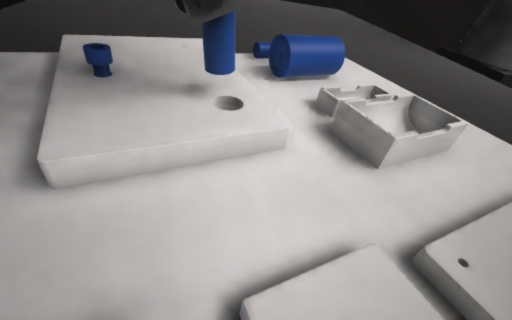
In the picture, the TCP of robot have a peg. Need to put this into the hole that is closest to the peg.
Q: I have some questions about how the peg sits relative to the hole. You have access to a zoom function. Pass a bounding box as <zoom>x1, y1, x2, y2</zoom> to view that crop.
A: <zoom>130, 0, 290, 160</zoom>
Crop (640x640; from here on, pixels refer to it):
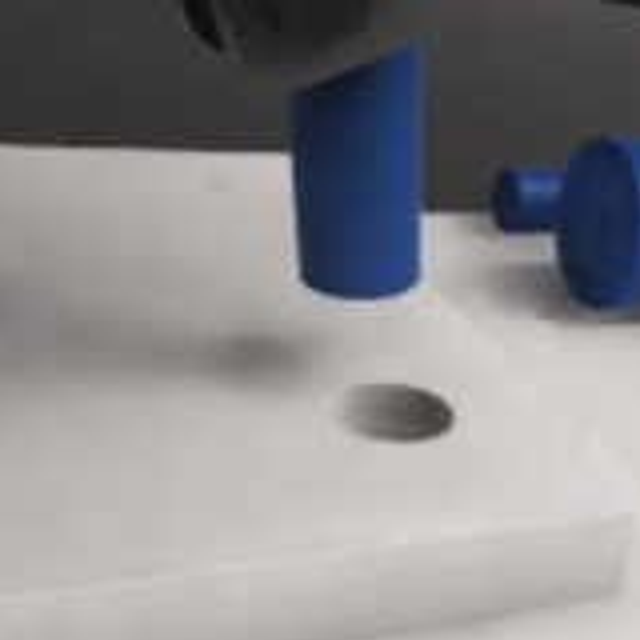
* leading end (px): [360, 279]
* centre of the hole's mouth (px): [391, 410]
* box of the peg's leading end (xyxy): [299, 259, 420, 301]
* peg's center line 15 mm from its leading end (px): [356, 161]
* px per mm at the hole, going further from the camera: 3.3
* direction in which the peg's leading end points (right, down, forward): [-0.05, 0.79, 0.62]
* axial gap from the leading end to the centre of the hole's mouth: 13.9 mm
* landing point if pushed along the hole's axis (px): [354, 375]
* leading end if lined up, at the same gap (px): [399, 311]
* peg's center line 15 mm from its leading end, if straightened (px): [367, 162]

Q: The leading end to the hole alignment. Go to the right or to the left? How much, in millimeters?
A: 5.4 mm right

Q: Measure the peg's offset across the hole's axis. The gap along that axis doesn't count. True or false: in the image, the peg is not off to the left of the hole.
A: False

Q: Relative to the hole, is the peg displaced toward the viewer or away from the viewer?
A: Away from the viewer

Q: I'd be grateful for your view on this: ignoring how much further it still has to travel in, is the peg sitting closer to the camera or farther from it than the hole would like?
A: farther

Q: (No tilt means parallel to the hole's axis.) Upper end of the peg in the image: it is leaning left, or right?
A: left

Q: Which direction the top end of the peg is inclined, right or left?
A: It is inclined to the left.
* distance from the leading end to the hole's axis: 11.0 mm
